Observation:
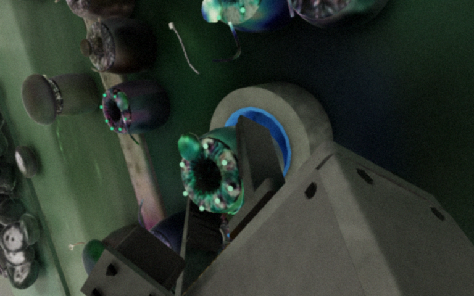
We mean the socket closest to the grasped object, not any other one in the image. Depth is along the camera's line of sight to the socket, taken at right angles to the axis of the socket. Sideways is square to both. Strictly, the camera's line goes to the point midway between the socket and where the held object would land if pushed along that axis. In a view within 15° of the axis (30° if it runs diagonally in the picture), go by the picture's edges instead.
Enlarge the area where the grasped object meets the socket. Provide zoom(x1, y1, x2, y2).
zoom(190, 80, 360, 250)
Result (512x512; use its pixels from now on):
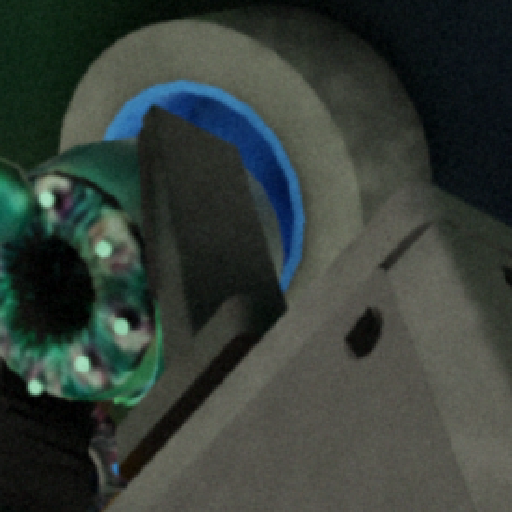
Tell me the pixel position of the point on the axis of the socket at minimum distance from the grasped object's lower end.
x=168, y=216
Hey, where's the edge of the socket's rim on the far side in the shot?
x=117, y=242
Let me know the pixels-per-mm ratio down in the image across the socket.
4.3
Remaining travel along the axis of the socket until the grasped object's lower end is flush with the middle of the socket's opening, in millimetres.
10 mm
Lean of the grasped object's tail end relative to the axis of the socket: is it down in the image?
no
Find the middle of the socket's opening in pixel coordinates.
x=192, y=206
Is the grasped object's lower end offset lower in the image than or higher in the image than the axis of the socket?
lower
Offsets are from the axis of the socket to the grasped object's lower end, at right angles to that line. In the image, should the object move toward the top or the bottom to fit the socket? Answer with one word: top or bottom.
top
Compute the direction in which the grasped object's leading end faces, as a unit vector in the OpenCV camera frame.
[0.57, -0.13, 0.81]
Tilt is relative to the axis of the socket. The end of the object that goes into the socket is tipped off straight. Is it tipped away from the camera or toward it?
away
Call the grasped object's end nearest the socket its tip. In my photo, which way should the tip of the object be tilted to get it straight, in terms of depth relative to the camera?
Toward the camera
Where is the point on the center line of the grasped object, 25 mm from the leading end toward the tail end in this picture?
x=122, y=266
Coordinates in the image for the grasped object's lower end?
x=187, y=246
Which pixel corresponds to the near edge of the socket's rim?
x=281, y=163
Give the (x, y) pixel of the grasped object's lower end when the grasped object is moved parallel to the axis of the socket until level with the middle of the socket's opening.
x=211, y=234
